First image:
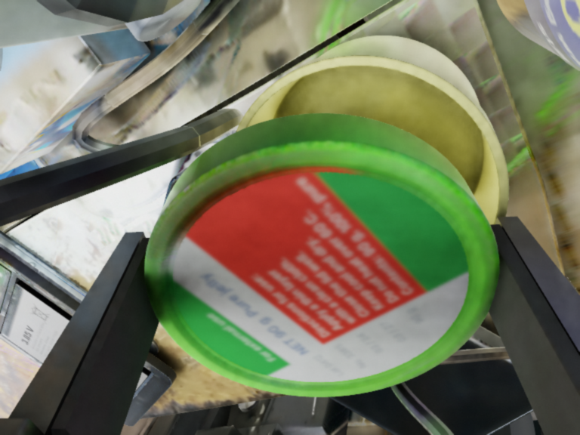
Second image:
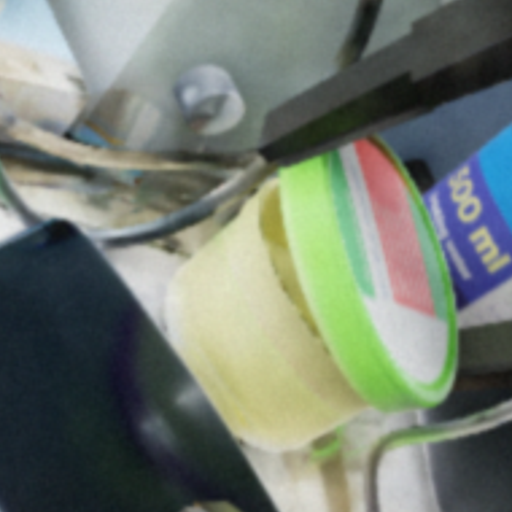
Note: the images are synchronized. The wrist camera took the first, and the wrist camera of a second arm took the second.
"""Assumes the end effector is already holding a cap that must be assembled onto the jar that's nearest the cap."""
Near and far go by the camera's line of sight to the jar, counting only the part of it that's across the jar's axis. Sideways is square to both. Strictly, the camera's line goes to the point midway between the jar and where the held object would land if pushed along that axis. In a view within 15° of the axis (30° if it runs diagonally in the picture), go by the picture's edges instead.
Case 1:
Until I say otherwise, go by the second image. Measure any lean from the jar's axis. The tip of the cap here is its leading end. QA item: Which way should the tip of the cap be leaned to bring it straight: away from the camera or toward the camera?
The tip should be leaned 2° away from the camera.

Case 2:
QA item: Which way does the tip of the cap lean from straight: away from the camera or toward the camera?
The tip leans 2° toward the camera.

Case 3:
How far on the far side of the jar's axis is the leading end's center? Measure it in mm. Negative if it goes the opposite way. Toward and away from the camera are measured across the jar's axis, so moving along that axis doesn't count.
-11.9

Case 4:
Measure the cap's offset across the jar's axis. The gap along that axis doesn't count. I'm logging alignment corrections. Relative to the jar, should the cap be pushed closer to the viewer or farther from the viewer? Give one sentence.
It should be pushed farther from the viewer.

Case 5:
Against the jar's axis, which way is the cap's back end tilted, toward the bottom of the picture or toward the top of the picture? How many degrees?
down, 16°

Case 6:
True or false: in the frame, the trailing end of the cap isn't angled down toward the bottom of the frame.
False
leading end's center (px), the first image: (316, 263)
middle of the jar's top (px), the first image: (353, 202)
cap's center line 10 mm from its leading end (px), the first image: (318, 295)
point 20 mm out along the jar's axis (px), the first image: (337, 249)
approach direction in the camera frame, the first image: [0.29, -0.48, 0.83]
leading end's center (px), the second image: (361, 267)
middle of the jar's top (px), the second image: (348, 279)
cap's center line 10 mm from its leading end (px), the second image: (394, 257)
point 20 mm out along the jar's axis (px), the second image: (399, 241)
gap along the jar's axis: 11.7 mm
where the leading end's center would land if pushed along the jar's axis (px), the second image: (330, 290)
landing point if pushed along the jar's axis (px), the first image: (327, 236)
